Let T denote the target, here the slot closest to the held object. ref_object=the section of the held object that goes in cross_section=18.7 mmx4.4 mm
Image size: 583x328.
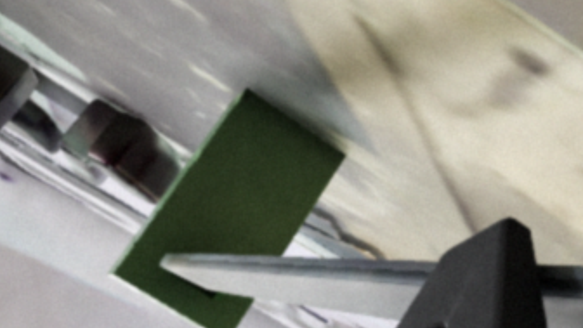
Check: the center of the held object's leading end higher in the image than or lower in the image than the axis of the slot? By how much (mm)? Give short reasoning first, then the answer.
Leading end at (188, 271), slot at (198, 278)
Gap along the axis ≈ 6.6 mm
Pushed straight in, it lands at (185, 272)
Its miss has a component of 6.5 px up in the image
Scale that way ≈ 3.22 px/mm
Offset = 6.5 / 3.22 = 2.0 mm
Answer: higher, 2.0 mm

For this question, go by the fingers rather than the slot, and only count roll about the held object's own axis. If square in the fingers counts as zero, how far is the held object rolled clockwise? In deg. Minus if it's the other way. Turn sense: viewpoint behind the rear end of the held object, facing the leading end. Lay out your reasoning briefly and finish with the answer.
Across its leading end, its midline runs from (184, 278) to (191, 265)
Square in the fingers, that would run from (184, 278) to (191, 265)
So it's rolled about 0°
Answer: 0

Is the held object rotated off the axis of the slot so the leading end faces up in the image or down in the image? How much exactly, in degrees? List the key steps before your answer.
Leading end at (188, 271)
50 mm back along its center line: (233, 276)
If it were straight, that would be at (215, 271)
The difference has a component of 5.2 px down in the image
At about 3.9 px/mm, that's 5.2 / 3.9 = 1.3 mm
Its rear end leans asin(1.3 / 50) = 1° that way, so its leading end points up in the image
Answer: up, 1°

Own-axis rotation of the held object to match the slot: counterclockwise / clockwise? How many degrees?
clockwise, 5°
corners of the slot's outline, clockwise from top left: (176, 253), (230, 286), (219, 303), (165, 270)
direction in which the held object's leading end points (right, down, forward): [-0.53, 0.15, 0.83]
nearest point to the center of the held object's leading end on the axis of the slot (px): (201, 278)
